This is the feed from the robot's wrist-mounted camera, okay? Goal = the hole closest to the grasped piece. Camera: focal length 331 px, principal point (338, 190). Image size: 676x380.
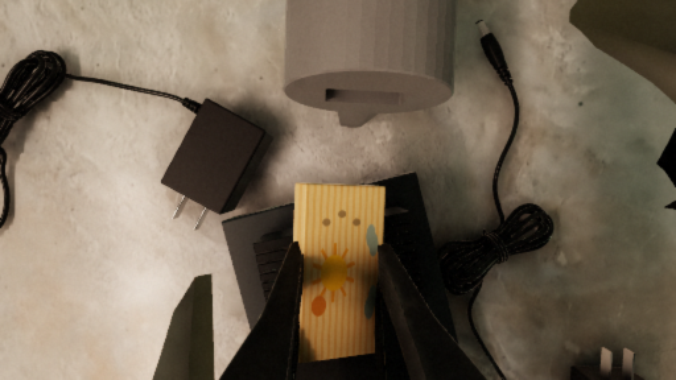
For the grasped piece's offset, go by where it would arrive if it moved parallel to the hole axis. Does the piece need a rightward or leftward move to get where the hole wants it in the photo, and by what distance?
Rightward, 8 mm
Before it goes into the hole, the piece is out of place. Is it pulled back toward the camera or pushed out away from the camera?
Pulled back
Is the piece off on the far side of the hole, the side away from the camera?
No
